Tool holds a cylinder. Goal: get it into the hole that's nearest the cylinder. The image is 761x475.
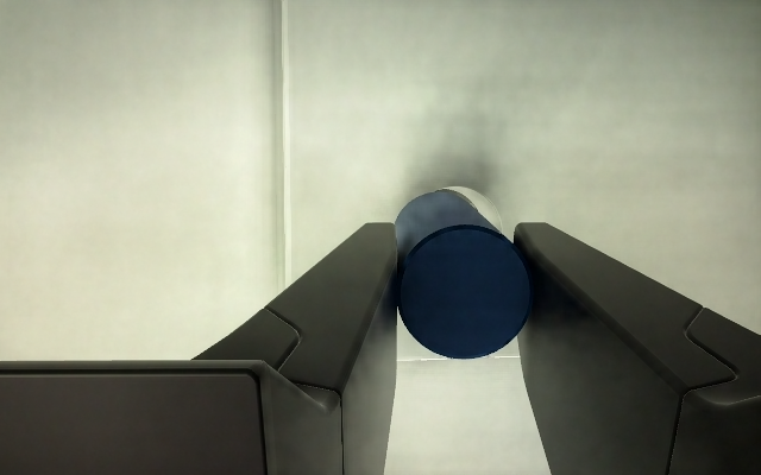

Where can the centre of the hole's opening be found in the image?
[456, 232]
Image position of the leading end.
[438, 237]
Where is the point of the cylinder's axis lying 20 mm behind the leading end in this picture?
[446, 255]
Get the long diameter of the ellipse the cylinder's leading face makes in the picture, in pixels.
92 px
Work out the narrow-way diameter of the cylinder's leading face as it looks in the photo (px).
90 px
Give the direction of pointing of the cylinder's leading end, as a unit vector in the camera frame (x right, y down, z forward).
[0.00, -0.13, 0.99]
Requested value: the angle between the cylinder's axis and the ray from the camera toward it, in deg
9°
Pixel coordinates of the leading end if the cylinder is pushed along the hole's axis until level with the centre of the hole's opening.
[431, 236]
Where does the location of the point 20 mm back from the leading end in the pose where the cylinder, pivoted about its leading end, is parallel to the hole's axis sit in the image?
[463, 241]
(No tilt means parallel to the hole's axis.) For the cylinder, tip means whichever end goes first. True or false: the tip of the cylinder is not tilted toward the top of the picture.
False
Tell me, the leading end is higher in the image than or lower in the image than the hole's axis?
lower
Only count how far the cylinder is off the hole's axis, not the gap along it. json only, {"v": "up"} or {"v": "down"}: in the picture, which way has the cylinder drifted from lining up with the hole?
{"v": "down"}
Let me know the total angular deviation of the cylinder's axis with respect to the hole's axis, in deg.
9°
